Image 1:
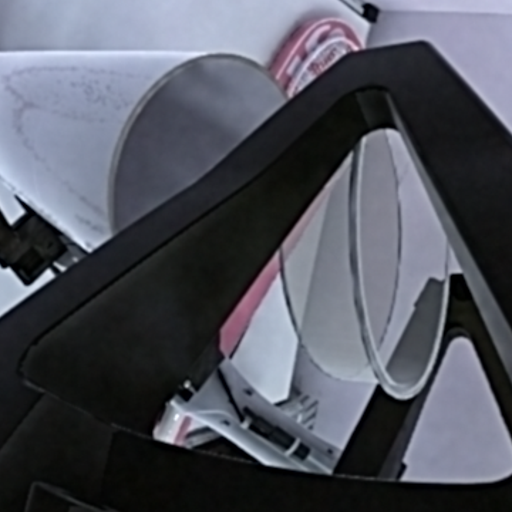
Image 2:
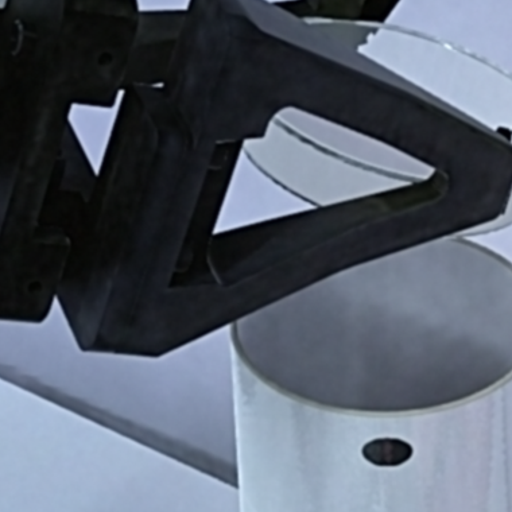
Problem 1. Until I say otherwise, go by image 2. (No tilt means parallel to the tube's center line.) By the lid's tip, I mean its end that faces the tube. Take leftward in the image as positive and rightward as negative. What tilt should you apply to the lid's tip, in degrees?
-16°
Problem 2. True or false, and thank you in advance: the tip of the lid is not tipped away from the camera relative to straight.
True
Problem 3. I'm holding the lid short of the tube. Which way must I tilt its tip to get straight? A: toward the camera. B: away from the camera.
B
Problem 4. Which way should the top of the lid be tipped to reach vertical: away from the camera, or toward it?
toward
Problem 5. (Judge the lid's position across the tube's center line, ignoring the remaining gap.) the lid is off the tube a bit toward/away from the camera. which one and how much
toward, 0.9 mm
